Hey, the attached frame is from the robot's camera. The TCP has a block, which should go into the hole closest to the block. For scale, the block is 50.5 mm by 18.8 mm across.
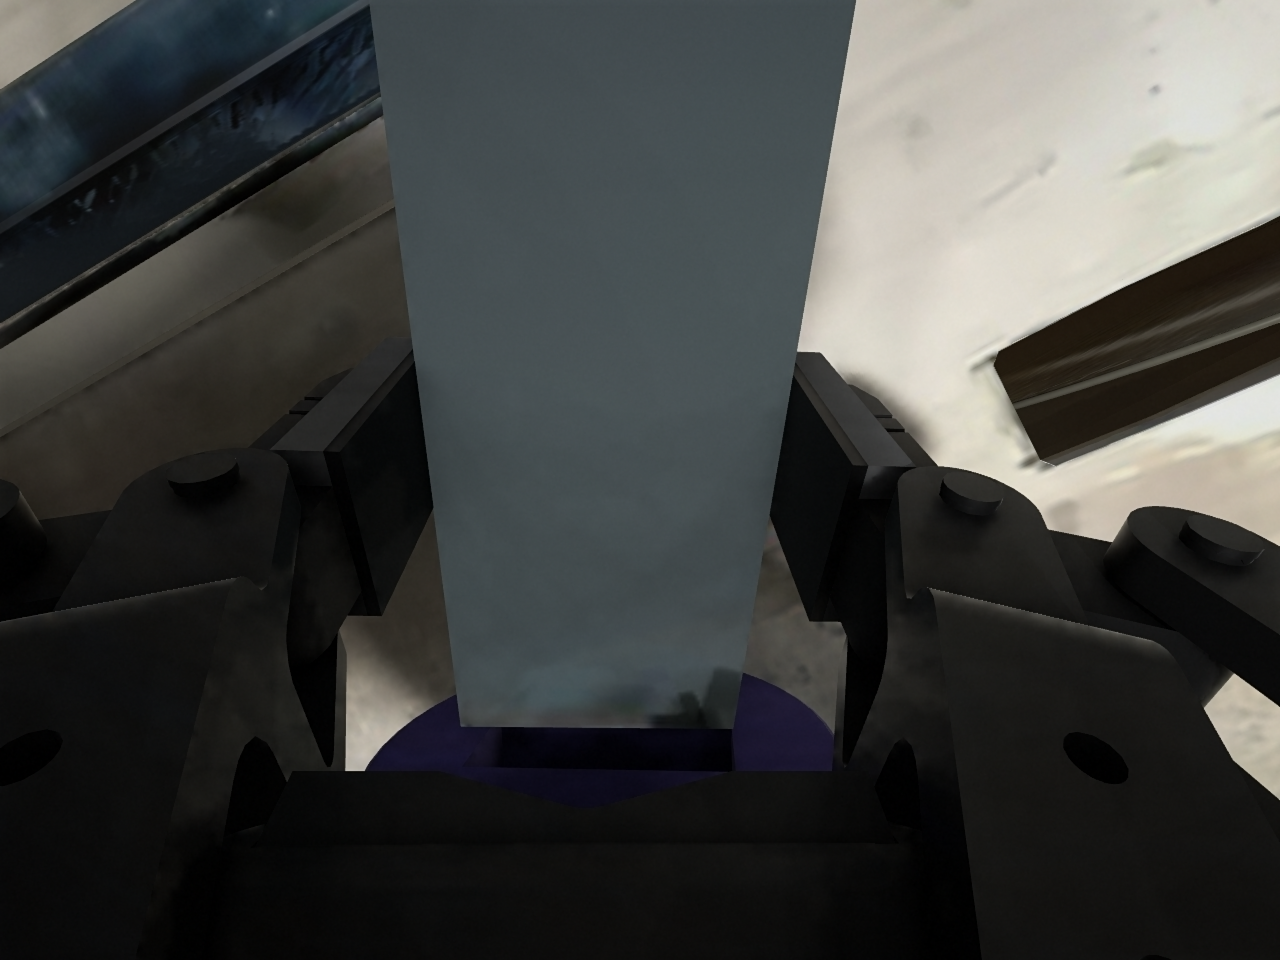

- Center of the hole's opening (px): (604, 739)
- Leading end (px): (600, 688)
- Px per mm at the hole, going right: 4.6
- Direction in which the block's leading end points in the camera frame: [-0.05, 0.89, 0.45]
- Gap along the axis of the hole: 15 mm
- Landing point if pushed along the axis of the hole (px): (603, 760)
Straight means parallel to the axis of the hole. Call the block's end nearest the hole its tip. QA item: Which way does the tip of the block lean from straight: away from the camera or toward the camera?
The tip leans 23° away from the camera.
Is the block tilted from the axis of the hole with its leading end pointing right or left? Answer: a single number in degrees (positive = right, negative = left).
-3
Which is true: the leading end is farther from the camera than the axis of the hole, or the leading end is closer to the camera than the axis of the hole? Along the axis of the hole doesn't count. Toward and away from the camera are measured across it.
Closer
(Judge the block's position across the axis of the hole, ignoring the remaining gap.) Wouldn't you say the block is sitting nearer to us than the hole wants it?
Yes
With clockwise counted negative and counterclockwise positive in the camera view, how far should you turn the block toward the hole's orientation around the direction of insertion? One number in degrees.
-8°
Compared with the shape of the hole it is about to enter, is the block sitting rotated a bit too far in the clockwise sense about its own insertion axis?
No
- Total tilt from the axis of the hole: 23°
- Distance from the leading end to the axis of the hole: 8 mm
